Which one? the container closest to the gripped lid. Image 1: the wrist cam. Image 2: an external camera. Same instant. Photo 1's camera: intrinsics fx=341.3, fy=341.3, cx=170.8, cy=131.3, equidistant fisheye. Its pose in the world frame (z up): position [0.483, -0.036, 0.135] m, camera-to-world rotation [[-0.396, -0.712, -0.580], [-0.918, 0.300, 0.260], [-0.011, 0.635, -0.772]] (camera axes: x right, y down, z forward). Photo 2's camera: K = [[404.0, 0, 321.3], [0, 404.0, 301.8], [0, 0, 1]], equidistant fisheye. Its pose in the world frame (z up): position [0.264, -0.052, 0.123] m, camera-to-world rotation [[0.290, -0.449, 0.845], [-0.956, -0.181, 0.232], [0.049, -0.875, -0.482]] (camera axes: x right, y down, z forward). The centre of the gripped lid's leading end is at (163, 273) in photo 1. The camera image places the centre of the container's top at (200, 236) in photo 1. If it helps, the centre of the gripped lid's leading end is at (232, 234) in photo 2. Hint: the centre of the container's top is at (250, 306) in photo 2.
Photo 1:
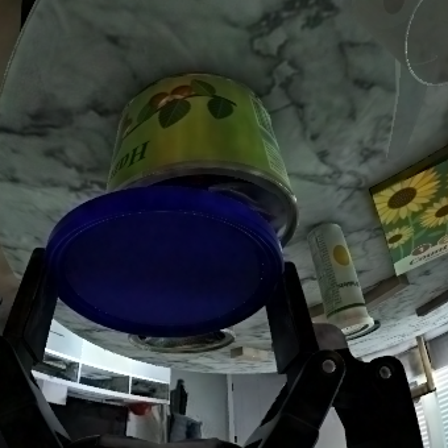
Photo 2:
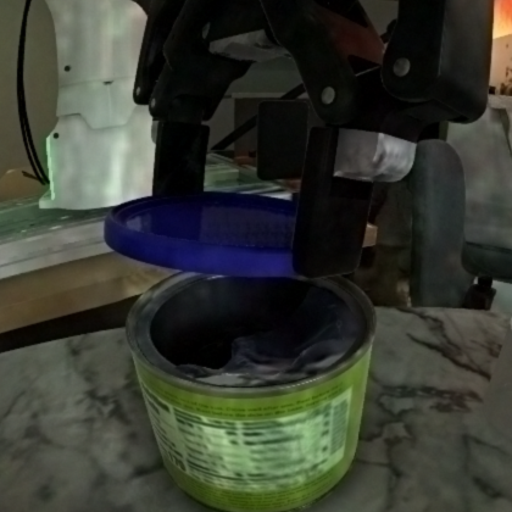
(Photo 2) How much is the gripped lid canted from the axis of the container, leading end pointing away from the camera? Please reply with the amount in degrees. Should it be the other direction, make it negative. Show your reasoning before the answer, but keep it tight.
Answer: Leading end at (232, 234)
10 mm back along its center line: (235, 205)
If it were straight, that would be at (231, 206)
The difference has a component of 0.6 px farther from the camera
At about 0.78 px/mm, that's 0.6 / 0.78 = 0.8 mm
Its back end leans asin(0.8 / 10) = 5° that way, so its leading end points closer to the camera
So: -5

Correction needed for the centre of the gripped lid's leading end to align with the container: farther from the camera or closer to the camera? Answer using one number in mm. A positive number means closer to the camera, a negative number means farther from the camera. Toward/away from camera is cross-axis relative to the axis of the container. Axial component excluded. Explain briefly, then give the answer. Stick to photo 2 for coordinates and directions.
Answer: Photo 2: leading end at (232, 234), container at (250, 306)
Photo 1: leading end at (163, 273), container at (200, 236)
Let g be the gap along the axis, d the offset away from photo 2's camera, and s the offset to the right in photo 2
s ≈ -4.9 mm
In photo 2 it looks 24.9 mm out along the axis: 0.87 g + 0.49 d + 0.01 s = 24.9
In photo 1 it looks 13.4 mm out along the axis: 0.84 g - 0.38 d - 0.39 s = 13.4
Solving: g = 20.4 mm, d = 14.8 mm
So: 14.8

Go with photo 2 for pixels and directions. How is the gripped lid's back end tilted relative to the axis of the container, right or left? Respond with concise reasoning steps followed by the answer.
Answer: Leading end at (232, 234)
10 mm back along its center line: (235, 205)
If it were straight, that would be at (231, 206)
The difference has a component of 3.3 px right
At about 2.97 px/mm, that's 3.3 / 2.97 = 1.1 mm
Its back end leans asin(1.1 / 10) = 6° that way, so its leading end points left
So: Right
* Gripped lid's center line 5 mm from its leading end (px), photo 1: (162, 284)
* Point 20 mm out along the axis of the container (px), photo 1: (202, 279)
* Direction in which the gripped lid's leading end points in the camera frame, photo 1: [0.01, -0.52, 0.85]
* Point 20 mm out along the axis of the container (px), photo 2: (248, 250)
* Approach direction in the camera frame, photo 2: [-0.05, 0.87, 0.48]
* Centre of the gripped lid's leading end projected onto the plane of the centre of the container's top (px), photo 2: (235, 287)
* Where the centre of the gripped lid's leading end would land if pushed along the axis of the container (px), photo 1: (164, 228)
